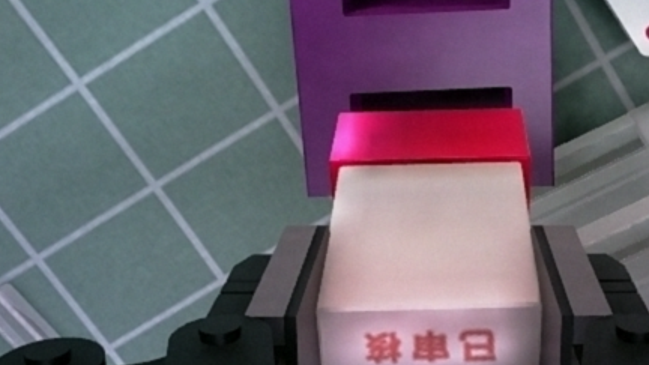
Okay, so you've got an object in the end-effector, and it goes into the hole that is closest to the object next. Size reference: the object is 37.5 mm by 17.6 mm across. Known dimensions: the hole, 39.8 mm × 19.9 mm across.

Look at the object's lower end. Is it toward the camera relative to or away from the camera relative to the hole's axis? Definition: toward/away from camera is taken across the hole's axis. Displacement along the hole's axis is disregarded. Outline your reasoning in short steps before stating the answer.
Leading end at (431, 147), hole at (432, 128)
Gap along the axis ≈ 35.8 mm
Pushed straight in, it lands at (432, 100)
Its miss has a component of 28.0 px toward the camera
Scale that way ≈ 3.9 px/mm
Offset = 28.0 / 3.9 = 7.2 mm
Answer: toward
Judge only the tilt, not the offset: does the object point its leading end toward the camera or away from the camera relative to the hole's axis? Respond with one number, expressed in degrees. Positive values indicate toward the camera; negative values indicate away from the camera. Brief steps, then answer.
If it were straight, the object would be seen about 19° from end-on
It's seen about 28° from end-on
Its tail end leans 28 - 19 = 9° away from the camera, so its leading end points toward the camera
Answer: 9
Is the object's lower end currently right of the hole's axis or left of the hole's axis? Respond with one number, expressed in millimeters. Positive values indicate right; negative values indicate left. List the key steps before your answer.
Leading end at (431, 147), hole at (432, 128)
Gap along the axis ≈ 35.8 mm
Pushed straight in, it lands at (432, 100)
Its miss has a component of 0.7 px left
Scale that way ≈ 4.07 px/mm
Offset = 0.7 / 4.07 = 0.2 mm
Answer: -0.2
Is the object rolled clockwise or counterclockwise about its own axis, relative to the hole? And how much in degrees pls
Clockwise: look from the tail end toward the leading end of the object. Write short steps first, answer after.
Across its leading end, its midline runs from (341, 149) to (521, 145)
Matched to the hole, that would run from (342, 151) to (521, 143)
So it's rolled about 1° clockwise
Answer: clockwise, 1°
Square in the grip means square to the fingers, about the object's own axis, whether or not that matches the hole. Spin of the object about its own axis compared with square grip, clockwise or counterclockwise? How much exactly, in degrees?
counterclockwise, 2°
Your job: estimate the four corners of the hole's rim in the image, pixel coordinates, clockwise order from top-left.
(349, 93), (512, 86), (514, 163), (354, 170)
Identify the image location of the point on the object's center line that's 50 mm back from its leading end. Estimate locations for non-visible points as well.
(430, 290)
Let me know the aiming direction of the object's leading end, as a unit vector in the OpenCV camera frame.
[-0.01, -0.45, 0.89]
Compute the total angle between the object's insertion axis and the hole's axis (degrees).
9°
